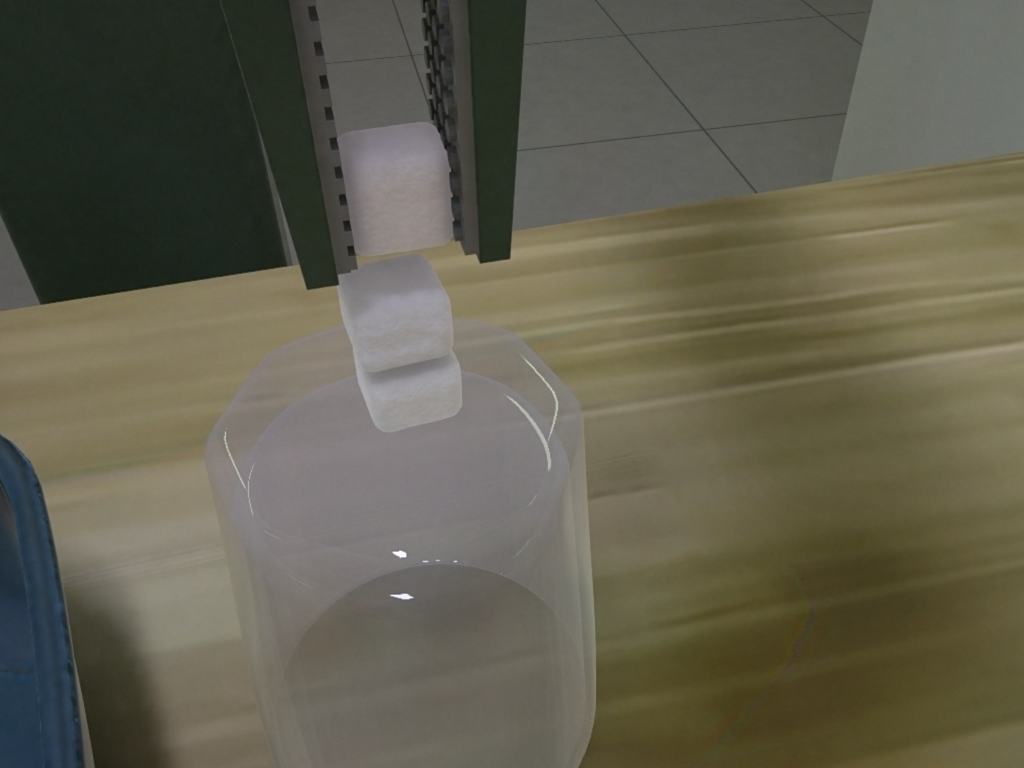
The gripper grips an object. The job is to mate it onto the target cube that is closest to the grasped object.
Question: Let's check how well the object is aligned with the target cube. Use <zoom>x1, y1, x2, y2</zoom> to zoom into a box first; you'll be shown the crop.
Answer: <zoom>250, 90, 550, 390</zoom>
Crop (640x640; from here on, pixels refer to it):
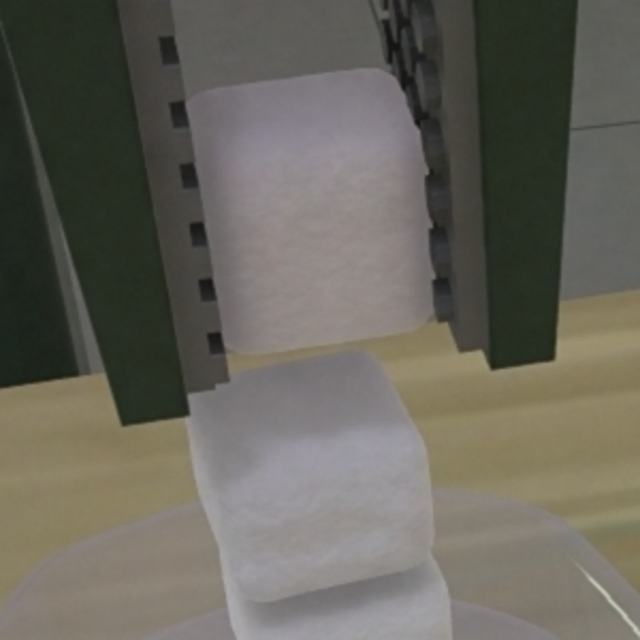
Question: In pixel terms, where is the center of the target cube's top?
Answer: (301, 405)
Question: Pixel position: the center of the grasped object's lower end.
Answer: (320, 311)
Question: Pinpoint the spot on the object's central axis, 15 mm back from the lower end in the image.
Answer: (298, 124)
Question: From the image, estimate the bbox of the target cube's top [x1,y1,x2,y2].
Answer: [183, 334, 424, 483]
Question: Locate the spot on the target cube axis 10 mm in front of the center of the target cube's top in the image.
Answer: (286, 291)
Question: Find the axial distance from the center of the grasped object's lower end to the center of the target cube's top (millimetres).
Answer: 7.5 mm
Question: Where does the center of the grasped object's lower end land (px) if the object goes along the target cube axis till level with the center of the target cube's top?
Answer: (329, 396)
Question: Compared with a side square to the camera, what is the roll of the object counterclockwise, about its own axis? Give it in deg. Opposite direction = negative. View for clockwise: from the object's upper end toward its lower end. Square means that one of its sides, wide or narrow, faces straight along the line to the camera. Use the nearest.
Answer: 5.6
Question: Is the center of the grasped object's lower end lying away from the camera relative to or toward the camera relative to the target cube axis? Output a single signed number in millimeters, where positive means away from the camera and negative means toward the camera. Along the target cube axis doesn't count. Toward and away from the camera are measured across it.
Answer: 0.8
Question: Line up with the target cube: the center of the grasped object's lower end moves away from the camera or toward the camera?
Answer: toward
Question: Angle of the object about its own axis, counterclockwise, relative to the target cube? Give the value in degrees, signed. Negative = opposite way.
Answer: -5.1
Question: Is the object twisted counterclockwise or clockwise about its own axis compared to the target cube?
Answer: clockwise
